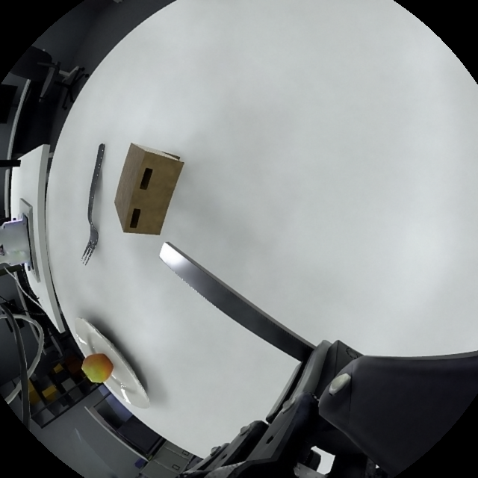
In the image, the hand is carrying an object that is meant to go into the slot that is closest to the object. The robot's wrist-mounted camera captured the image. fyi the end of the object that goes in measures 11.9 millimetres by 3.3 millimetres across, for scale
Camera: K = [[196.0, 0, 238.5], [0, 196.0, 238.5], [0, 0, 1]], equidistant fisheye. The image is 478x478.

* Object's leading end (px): (163, 249)
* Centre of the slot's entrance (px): (135, 218)
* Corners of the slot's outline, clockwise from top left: (134, 208), (141, 209), (136, 228), (129, 227)
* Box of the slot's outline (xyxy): [129, 208, 141, 228]
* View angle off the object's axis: 56 degrees
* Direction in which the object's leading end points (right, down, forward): [-0.81, -0.51, 0.31]
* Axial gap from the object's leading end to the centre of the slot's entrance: 3.48 cm
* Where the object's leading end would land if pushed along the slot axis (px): (146, 220)
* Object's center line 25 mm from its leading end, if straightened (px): (183, 279)

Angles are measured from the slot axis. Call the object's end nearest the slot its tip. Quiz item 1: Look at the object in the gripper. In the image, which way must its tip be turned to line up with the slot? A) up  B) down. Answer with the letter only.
B

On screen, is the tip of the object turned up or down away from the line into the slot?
up

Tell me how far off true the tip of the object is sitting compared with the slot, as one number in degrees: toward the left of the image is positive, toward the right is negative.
17°

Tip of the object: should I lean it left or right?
Right.

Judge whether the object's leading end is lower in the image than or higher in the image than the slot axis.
Lower
